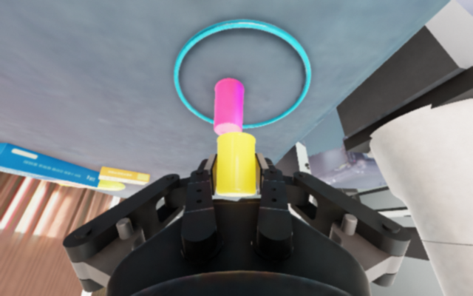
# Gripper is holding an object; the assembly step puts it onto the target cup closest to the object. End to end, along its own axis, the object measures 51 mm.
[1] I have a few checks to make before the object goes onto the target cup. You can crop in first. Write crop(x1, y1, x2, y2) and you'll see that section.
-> crop(180, 120, 310, 250)
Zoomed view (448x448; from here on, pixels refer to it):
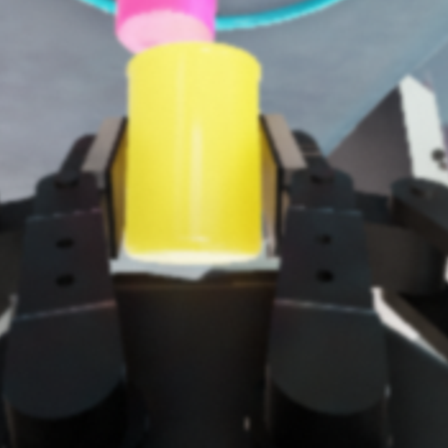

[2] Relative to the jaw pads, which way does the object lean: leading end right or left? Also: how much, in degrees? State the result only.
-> 1° right

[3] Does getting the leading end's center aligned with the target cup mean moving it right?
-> no

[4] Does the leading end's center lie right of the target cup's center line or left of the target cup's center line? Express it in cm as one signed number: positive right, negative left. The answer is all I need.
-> 0.83

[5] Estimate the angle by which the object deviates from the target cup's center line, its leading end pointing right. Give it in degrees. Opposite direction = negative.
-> -1

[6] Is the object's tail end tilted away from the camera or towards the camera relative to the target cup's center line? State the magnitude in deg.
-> 4° away

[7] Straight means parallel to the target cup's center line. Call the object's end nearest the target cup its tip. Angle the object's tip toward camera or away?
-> away
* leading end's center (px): (193, 71)
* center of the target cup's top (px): (165, 39)
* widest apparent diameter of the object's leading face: 132 px
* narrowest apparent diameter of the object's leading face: 54 px
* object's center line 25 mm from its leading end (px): (193, 156)
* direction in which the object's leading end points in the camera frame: [0.00, -0.93, 0.36]
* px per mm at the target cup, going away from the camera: 1.8
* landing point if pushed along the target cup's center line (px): (194, 42)
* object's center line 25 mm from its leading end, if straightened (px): (192, 154)
